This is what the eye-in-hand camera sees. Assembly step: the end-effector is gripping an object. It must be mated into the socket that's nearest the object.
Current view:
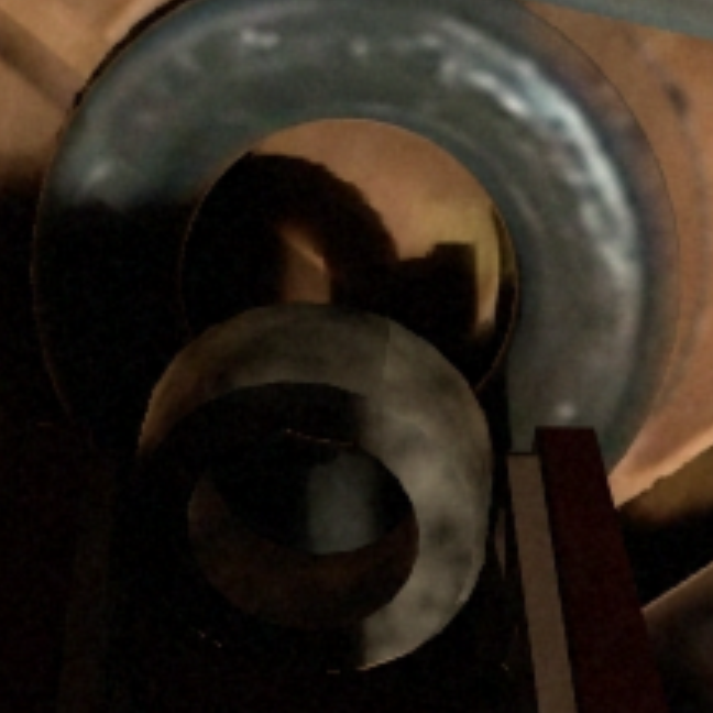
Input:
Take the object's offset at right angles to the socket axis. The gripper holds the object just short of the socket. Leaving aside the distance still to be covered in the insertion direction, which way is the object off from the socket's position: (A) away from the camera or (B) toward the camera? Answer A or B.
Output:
A
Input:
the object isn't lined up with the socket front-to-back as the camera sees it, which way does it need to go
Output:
forward, toward the camera
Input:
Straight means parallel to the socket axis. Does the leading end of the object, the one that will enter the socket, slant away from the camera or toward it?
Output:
toward
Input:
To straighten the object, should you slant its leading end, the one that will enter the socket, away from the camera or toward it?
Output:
away
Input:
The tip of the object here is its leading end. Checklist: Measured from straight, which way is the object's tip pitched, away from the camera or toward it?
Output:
The tip is pitched 10° toward the camera.
